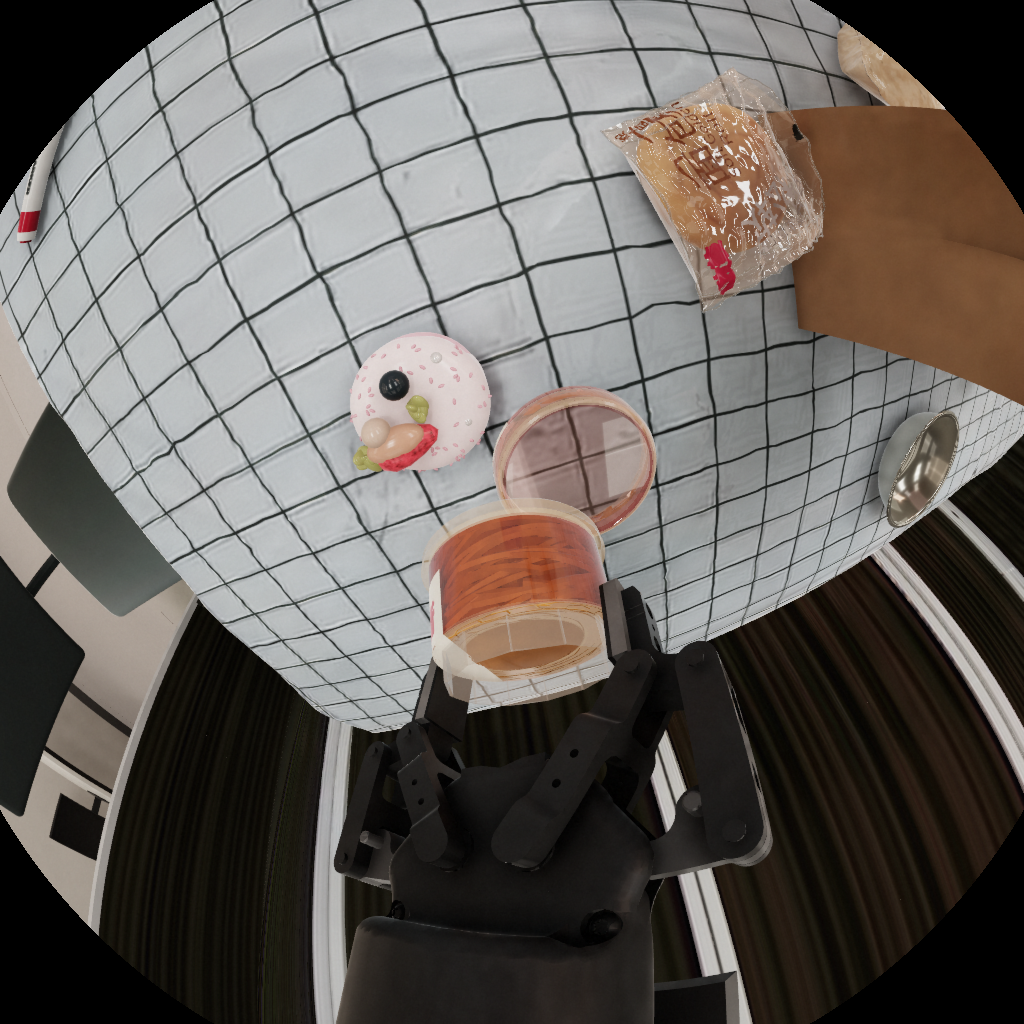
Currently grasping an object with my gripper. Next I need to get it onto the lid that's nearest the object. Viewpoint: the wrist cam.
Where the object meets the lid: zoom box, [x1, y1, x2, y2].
[260, 310, 690, 740]
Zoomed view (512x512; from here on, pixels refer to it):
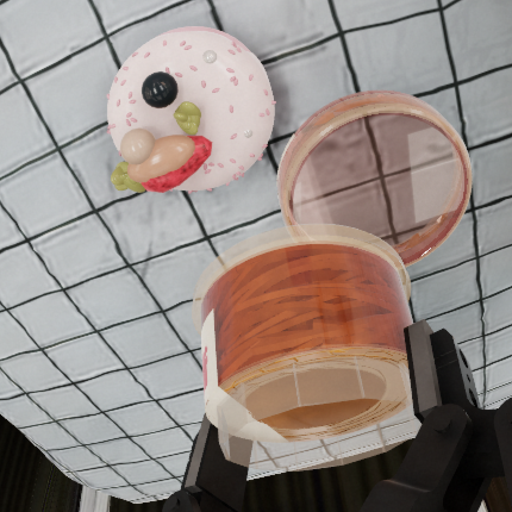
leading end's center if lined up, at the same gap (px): (389, 215)
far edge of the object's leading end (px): (324, 346)
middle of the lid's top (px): (382, 199)
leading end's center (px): (300, 297)
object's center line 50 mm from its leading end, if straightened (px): (320, 402)
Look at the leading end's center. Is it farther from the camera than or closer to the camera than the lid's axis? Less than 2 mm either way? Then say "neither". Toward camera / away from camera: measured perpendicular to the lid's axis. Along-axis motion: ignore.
farther
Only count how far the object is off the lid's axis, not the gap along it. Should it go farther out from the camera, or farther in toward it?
Farther in toward the camera, 25.1 mm.
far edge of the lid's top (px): (398, 271)
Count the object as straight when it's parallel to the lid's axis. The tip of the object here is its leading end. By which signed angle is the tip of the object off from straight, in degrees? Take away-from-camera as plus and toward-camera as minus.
-11°
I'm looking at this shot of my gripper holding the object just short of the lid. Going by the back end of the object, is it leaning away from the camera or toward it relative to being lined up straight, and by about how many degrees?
Away from the camera, 11°
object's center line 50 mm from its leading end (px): (321, 417)
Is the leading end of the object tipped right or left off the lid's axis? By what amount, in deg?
right, 2°
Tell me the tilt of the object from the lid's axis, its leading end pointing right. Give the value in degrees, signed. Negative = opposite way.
2
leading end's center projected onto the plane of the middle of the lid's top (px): (297, 279)
